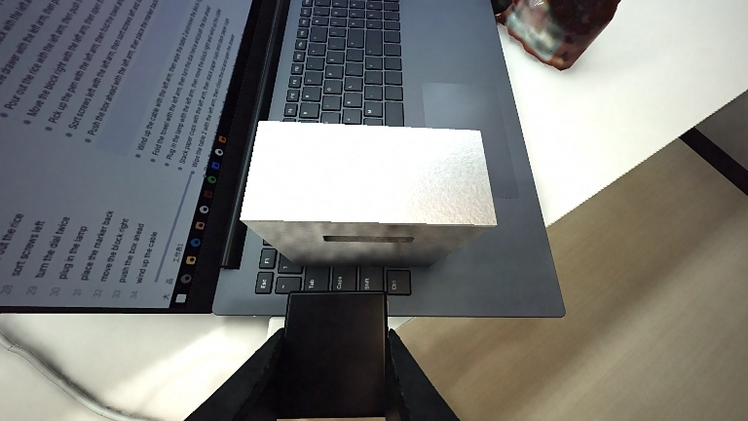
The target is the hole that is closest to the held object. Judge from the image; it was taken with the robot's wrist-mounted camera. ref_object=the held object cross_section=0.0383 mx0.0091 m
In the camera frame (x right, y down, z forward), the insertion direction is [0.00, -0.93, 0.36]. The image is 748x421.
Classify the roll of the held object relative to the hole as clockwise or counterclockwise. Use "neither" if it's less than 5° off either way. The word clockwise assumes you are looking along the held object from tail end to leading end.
neither
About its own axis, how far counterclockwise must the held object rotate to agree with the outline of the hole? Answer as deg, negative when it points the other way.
-2
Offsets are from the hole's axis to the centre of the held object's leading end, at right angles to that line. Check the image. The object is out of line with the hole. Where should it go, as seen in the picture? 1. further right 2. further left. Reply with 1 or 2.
1
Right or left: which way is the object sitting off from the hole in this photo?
left
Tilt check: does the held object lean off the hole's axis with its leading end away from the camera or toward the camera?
away
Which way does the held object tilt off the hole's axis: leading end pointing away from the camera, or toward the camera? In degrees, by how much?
away, 3°
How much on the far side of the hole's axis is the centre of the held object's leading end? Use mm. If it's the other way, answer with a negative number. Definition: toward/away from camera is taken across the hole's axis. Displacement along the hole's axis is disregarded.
0
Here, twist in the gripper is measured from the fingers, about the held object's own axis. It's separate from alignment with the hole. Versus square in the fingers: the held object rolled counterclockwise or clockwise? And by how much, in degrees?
counterclockwise, 1°
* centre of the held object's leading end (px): [338, 291]
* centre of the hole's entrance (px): [368, 239]
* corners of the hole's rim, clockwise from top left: [322, 235], [415, 237], [411, 242], [324, 241]
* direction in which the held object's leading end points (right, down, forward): [-0.01, -0.91, 0.41]
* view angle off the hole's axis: 75°
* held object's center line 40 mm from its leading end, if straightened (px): [333, 413]
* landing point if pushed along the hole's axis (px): [341, 238]
